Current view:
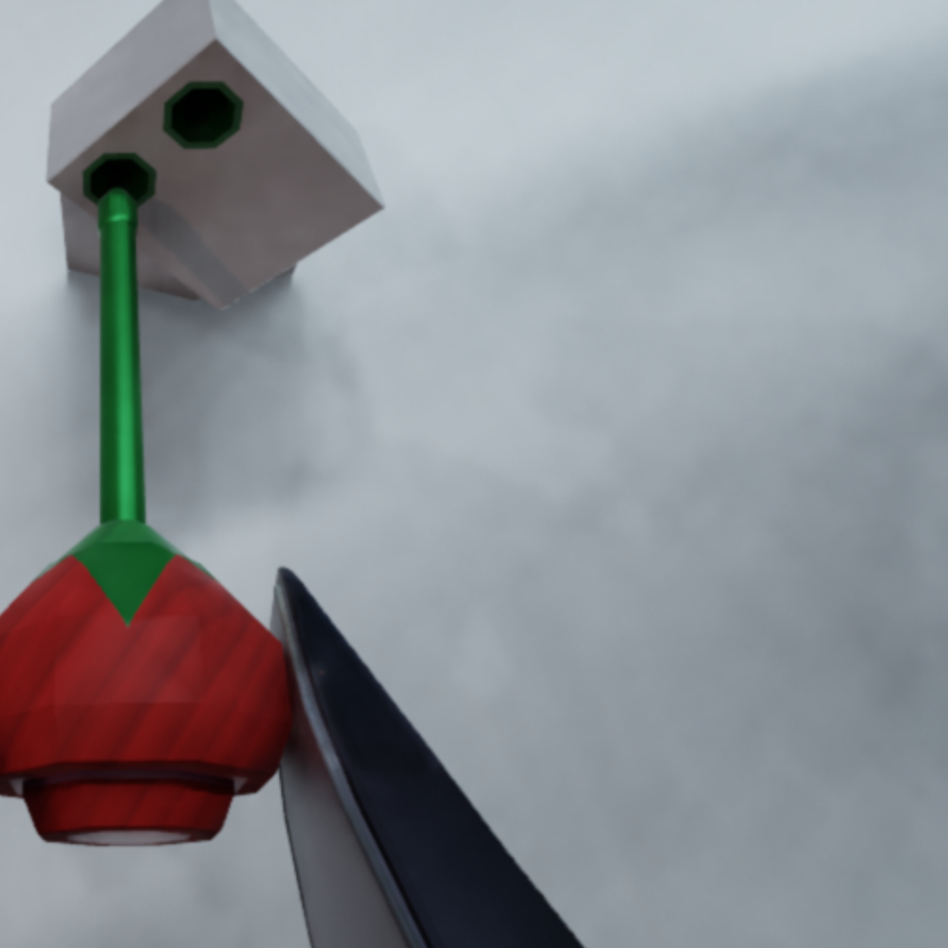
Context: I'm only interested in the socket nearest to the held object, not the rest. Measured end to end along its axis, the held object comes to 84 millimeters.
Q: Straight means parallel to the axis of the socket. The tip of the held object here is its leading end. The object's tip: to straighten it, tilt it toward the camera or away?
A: Away, by 5°.
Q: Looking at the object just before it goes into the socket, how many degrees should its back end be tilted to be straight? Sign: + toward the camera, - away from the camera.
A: +5°
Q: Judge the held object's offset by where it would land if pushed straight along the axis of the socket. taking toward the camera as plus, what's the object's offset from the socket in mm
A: +1.7 mm
